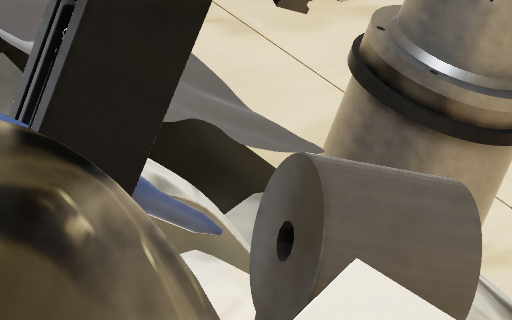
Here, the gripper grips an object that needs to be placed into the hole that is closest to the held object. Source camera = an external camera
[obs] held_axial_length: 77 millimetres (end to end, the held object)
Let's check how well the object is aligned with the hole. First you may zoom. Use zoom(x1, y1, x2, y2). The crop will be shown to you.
zoom(80, 50, 350, 320)
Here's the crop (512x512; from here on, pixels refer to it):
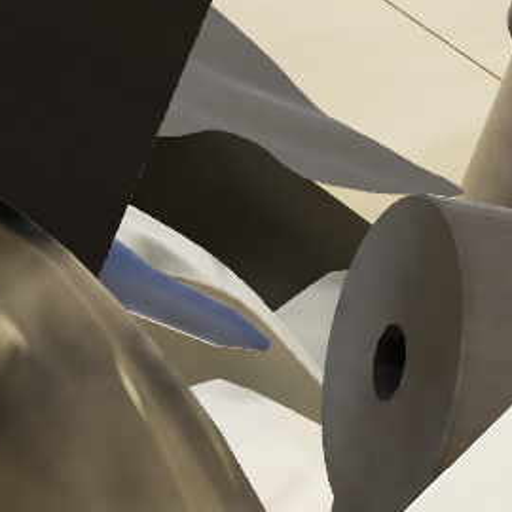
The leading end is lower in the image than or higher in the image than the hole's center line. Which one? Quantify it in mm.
0.4 mm lower
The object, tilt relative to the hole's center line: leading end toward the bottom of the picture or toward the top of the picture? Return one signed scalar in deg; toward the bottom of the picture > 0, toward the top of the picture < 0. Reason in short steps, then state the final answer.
Leading end at [266, 345]
20 mm back along its center line: [147, 292]
If it were straight, that would be at [132, 323]
The difference has a component of 33.1 px toward the top of the picture
At about 7.29 px/mm, that's 33.1 / 7.29 = 4.5 mm
Its back end leans asin(4.5 / 20) = 13° that way, so its leading end points toward the bottom of the picture
So: 13
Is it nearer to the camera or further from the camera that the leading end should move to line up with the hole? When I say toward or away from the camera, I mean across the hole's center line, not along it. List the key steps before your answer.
Leading end at [266, 345], hole at [389, 362]
Gap along the axis ≈ 21.6 mm
Pushed straight in, it lands at [406, 367]
Its miss has a component of 18.4 px nearer to the camera
Scale that way ≈ 2.76 px/mm
Offset = 18.4 / 2.76 = 6.7 mm
So: Further
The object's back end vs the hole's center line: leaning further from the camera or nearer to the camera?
Nearer
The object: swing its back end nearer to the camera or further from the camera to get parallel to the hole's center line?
Further
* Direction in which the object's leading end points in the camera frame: [0.80, 0.38, 0.46]
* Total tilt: 15°
